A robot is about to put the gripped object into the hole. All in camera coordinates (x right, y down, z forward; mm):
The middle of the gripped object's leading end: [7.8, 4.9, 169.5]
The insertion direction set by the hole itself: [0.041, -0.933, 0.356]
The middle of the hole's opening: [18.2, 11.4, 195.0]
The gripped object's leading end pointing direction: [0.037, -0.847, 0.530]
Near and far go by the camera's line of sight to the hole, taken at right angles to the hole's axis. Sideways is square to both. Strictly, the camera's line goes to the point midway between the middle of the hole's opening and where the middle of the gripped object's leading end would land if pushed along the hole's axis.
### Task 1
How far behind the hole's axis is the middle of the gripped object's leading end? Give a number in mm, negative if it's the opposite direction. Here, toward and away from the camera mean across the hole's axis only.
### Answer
-26.8

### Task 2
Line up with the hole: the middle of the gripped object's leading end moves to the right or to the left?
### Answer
Right

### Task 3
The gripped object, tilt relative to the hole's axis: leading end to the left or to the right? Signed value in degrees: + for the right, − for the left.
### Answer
-1

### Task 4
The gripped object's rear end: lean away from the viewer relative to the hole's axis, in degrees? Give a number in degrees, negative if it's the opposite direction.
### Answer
-11
